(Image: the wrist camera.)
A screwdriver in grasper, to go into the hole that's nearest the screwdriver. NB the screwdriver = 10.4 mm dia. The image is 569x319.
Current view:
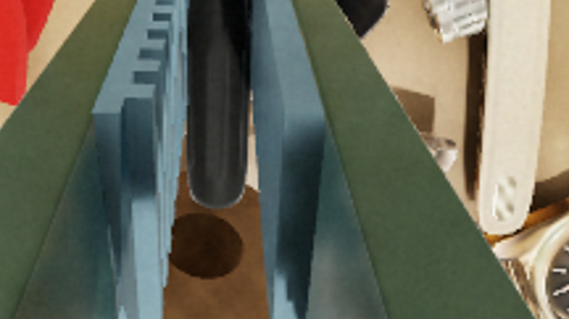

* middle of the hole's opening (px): [203, 243]
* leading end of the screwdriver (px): [217, 194]
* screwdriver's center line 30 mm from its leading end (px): [217, 37]
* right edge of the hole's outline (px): [243, 253]
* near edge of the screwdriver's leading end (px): [213, 213]
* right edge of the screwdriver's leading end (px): [244, 196]
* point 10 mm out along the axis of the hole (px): [212, 200]
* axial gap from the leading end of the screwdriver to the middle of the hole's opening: 11 mm
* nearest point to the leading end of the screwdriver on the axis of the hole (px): [213, 195]
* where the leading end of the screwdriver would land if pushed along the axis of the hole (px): [206, 242]

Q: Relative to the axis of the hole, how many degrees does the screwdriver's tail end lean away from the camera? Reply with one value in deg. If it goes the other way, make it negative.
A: -1

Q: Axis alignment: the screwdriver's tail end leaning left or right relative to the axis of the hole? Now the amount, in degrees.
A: left, 10°

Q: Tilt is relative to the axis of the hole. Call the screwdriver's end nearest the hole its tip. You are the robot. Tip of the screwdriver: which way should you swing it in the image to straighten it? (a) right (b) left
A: b
